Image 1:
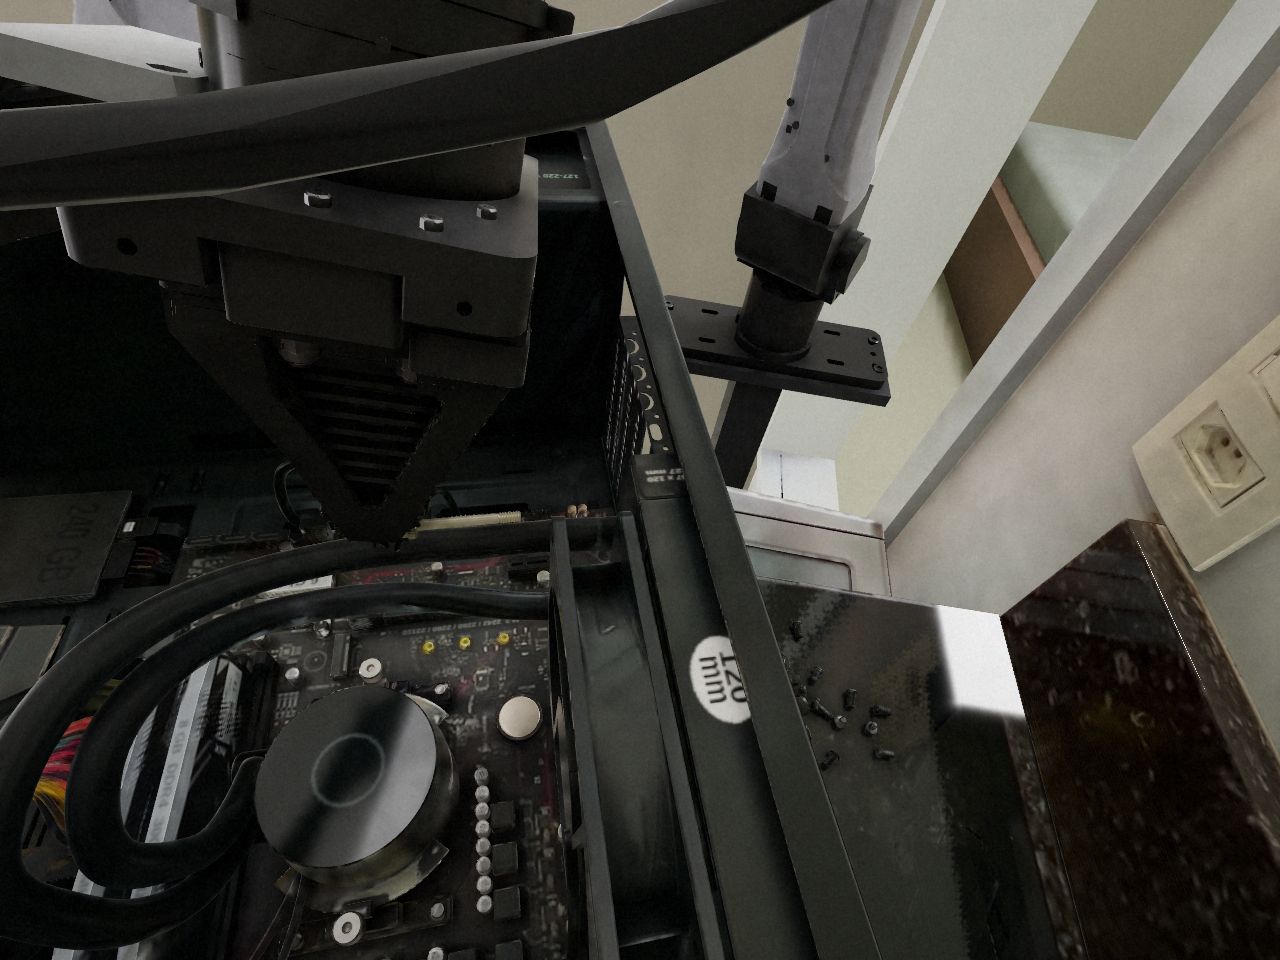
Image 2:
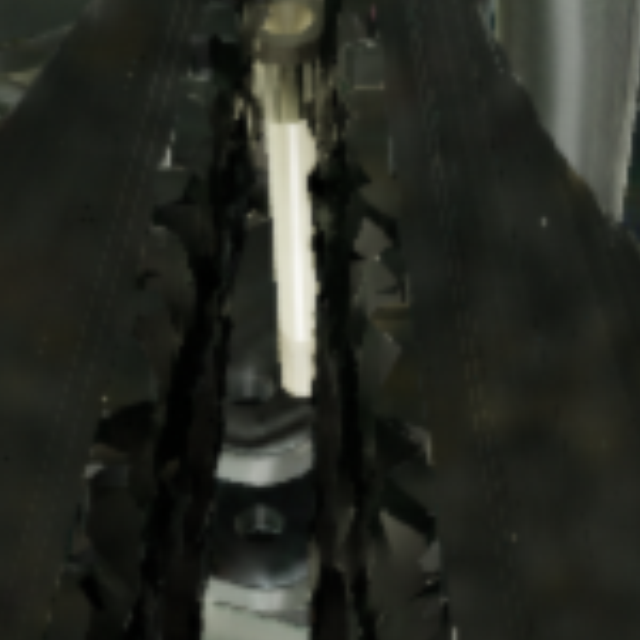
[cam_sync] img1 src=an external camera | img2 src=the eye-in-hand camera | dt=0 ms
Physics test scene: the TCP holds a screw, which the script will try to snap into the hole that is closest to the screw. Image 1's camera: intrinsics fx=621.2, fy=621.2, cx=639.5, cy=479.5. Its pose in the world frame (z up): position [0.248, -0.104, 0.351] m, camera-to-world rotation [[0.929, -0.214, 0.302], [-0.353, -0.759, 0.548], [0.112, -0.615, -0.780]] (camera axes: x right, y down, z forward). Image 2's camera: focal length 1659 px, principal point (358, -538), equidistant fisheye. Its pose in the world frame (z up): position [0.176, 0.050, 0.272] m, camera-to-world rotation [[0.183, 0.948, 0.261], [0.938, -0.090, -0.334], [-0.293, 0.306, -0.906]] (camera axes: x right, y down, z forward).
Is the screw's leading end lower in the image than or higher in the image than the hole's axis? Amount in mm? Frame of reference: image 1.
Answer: Higher, 8.6 mm
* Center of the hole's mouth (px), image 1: (552, 541)
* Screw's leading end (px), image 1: (520, 516)
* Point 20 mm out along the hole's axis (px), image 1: (485, 548)
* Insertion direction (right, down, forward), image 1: [0.98, -0.07, 0.20]
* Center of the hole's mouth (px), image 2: (247, 387)
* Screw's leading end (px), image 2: (305, 383)
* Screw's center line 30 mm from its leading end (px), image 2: (289, 90)
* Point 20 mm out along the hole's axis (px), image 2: (234, 220)
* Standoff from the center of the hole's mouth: 8.9 mm
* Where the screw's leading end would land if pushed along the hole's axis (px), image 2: (308, 452)
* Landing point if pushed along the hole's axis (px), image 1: (550, 513)

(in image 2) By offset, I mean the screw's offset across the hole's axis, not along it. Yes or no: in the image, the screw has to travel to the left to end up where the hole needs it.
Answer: Yes

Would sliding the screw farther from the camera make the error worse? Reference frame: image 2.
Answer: No

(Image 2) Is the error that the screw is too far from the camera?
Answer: No
